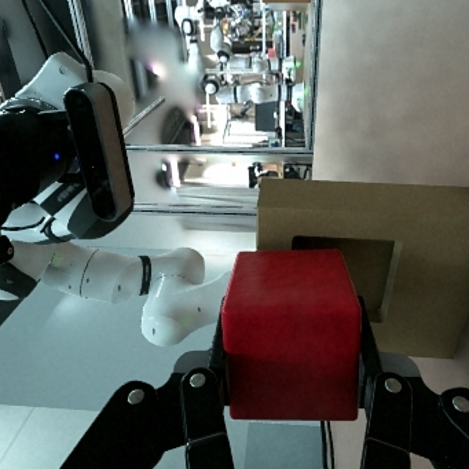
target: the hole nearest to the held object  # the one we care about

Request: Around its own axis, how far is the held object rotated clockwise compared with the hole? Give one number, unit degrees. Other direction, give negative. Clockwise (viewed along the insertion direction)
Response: -4.1
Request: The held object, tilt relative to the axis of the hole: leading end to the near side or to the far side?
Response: Far side
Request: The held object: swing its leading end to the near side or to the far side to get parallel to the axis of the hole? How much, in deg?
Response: 10.7° to the near side
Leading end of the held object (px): (289, 295)
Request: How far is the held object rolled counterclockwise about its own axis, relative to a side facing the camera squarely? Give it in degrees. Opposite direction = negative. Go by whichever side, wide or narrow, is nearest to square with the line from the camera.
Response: -0.2
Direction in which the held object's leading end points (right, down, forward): [0.05, -0.27, 0.96]
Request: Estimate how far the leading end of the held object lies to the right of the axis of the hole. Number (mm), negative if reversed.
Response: -25
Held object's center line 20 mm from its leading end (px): (290, 319)
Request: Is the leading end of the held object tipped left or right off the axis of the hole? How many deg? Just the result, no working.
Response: 2.2° left
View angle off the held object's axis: 30.6°
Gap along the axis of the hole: 10 mm
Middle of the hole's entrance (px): (341, 281)
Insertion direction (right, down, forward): [0.07, -0.45, 0.89]
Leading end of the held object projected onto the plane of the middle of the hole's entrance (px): (290, 282)
